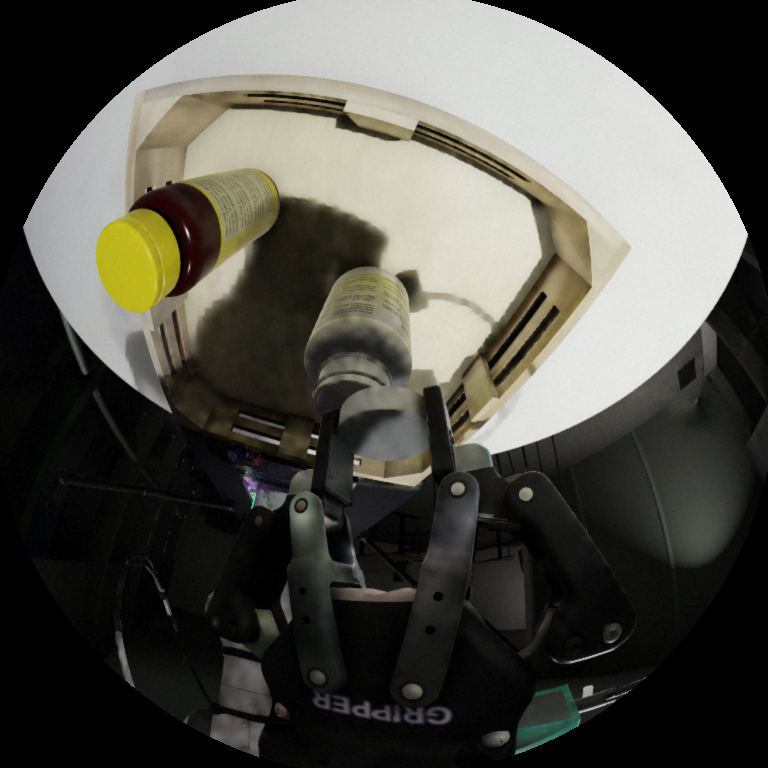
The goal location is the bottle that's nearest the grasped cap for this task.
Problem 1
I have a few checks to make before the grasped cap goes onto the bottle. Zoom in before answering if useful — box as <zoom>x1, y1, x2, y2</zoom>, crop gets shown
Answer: <zoom>240, 260, 530, 550</zoom>
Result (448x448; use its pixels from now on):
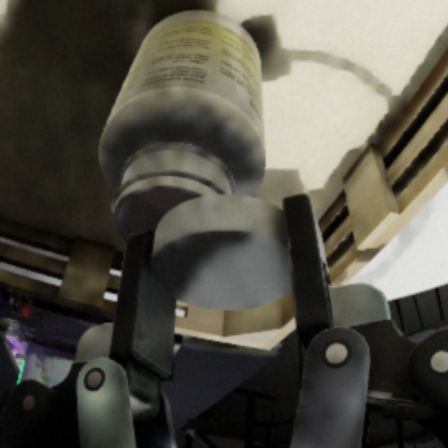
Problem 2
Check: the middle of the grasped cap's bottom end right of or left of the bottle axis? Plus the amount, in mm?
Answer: right, 16.7 mm
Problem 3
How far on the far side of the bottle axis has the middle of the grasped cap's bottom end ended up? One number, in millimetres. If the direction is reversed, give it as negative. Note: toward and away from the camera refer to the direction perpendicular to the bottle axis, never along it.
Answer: -3.4
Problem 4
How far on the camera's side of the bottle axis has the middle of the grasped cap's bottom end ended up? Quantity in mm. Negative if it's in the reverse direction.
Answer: +3.4
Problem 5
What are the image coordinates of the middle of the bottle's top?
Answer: [170, 227]
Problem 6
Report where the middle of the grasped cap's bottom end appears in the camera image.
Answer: [227, 243]
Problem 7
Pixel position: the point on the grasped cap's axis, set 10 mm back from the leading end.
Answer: [226, 273]
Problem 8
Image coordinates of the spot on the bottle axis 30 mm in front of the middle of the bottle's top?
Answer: [156, 318]
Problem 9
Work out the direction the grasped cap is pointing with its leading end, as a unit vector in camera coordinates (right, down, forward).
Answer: [0.03, -0.72, 0.69]
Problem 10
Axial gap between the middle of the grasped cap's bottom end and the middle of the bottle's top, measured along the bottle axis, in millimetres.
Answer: 6.1 mm
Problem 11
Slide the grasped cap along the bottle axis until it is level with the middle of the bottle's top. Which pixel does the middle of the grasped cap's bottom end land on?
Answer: [228, 226]
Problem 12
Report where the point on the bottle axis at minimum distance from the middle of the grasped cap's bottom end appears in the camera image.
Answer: [167, 244]
